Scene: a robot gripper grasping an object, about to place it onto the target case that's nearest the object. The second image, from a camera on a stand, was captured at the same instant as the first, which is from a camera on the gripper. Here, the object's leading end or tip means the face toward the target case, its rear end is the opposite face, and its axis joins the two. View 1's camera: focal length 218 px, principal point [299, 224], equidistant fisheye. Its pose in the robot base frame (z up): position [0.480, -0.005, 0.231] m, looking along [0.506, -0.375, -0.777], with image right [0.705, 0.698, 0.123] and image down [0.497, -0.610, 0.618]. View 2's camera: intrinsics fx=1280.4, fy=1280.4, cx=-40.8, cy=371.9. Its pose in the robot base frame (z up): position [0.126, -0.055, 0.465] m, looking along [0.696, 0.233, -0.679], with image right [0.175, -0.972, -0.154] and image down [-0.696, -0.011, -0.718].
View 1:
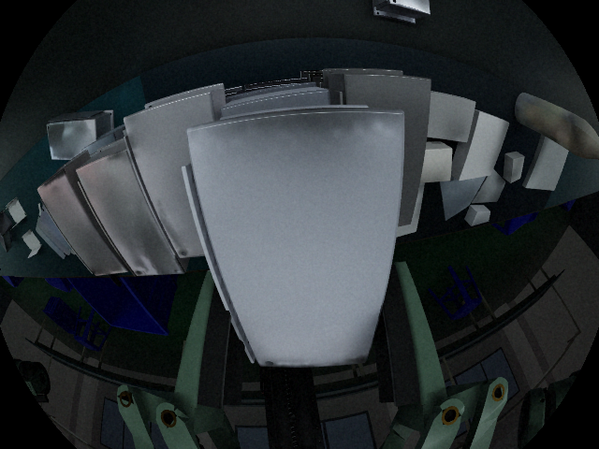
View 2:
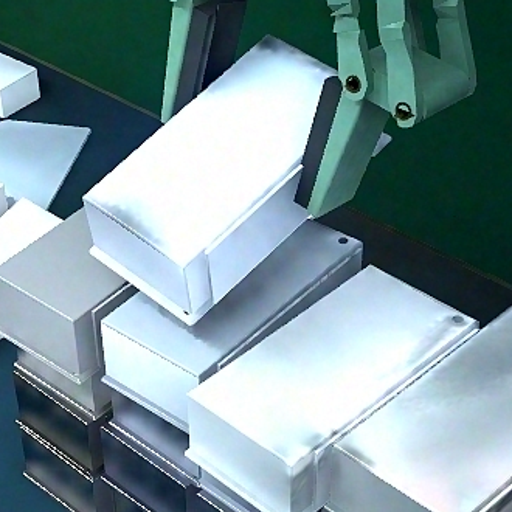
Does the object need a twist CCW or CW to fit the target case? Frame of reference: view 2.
It needs a 3° twist CCW.

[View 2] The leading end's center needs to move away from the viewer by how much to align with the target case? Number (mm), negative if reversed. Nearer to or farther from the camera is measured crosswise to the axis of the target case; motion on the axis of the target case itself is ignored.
-7

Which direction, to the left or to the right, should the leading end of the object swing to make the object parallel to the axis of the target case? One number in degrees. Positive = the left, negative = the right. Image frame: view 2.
3

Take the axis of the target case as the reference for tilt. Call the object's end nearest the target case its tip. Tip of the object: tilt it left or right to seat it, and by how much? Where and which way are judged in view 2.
Left by 3°

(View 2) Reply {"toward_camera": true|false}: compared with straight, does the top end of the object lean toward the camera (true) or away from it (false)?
{"toward_camera": true}

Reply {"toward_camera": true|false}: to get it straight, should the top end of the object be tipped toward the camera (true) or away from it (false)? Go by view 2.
{"toward_camera": false}

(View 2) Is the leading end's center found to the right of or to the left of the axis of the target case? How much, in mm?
2 mm right

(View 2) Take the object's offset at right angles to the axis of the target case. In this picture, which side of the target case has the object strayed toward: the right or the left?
It has strayed toward the right.
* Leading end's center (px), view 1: [303, 245]
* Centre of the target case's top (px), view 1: [287, 191]
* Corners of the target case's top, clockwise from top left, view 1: [212, 110], [329, 89], [337, 247], [260, 261]
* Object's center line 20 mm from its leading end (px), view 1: [302, 276]
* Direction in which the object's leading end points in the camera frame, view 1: [0.03, -0.44, 0.90]
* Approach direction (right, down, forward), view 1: [-0.12, -0.62, 0.78]
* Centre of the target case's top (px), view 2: [235, 280]
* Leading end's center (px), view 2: [239, 195]
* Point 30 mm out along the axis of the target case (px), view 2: [235, 220]
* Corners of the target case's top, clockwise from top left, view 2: [99, 319], [262, 195], [370, 243], [205, 379]
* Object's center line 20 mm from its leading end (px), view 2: [236, 161]
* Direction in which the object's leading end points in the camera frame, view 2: [0.24, 0.52, 0.82]
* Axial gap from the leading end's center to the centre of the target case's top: 36 mm
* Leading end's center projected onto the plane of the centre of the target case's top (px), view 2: [240, 269]
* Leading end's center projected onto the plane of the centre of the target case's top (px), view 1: [294, 200]

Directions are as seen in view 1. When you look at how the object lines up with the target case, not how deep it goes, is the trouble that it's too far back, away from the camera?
Yes

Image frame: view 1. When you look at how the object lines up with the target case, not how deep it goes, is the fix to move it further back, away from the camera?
No

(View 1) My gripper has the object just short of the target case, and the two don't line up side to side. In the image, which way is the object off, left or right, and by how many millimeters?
Right, 3 mm
